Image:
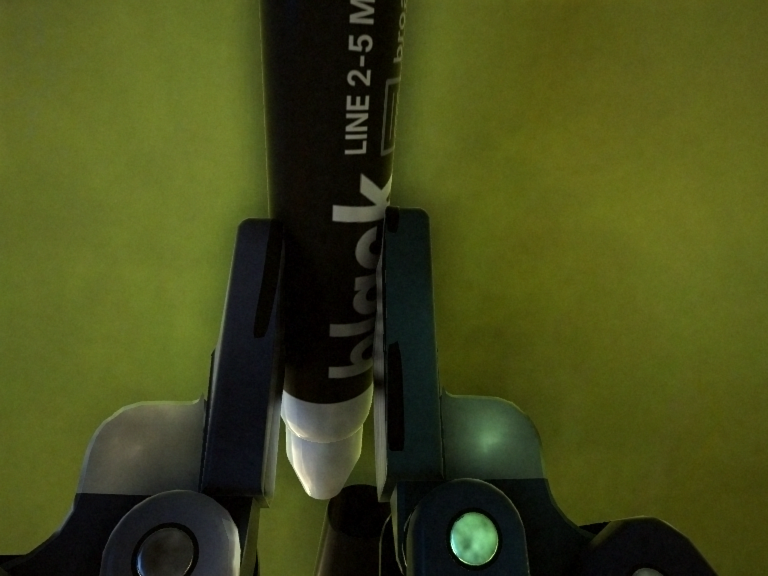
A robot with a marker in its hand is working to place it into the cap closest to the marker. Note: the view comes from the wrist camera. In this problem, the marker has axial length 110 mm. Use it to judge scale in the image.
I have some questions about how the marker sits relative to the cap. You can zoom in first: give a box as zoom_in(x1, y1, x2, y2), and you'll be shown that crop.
zoom_in(190, 230, 510, 550)
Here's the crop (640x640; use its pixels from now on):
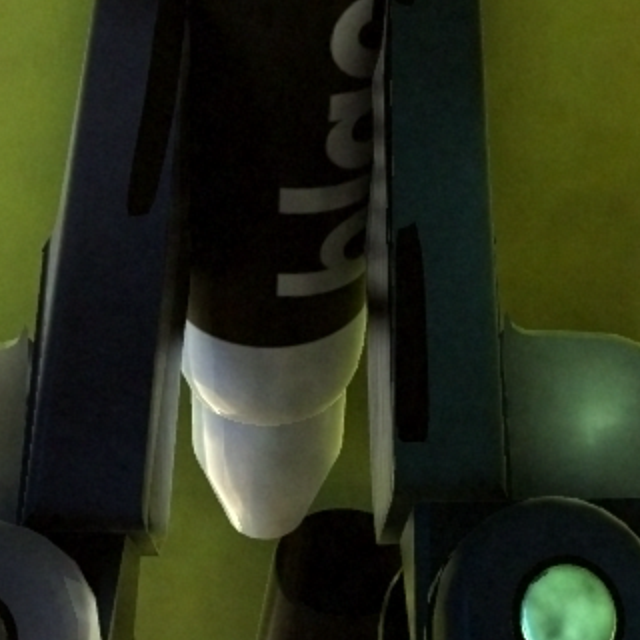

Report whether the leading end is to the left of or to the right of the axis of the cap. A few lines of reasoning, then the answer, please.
Leading end at x=266, y=506, cap at x=347, y=561
Gap along the axis ≈ 5.1 mm
Pushed straight in, it lands at x=263, y=545
Its miss has a component of 85.5 px to the left
Scale that way ≈ 9.74 px/mm
Offset = 85.5 / 9.74 = 8.8 mm
=> left

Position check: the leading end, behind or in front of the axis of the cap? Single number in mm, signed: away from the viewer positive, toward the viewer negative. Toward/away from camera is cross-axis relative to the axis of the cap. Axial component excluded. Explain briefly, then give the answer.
Leading end at x=266, y=506, cap at x=347, y=561
Gap along the axis ≈ 5.1 mm
Pushed straight in, it lands at x=263, y=545
Its miss has a component of 7.9 px away from the viewer
Scale that way ≈ 7.31 px/mm
Offset = 7.9 / 7.31 = 1.1 mm
=> +1.1

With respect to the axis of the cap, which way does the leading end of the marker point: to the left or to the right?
right

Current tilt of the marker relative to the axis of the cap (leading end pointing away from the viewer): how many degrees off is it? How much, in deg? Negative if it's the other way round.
+8

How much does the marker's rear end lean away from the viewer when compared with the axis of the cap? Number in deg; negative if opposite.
-8

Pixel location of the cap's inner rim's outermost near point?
x=344, y=619

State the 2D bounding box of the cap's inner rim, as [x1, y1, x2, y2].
[276, 510, 418, 619]

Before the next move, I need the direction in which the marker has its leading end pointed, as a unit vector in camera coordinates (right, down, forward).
[-0.07, 0.87, 0.48]
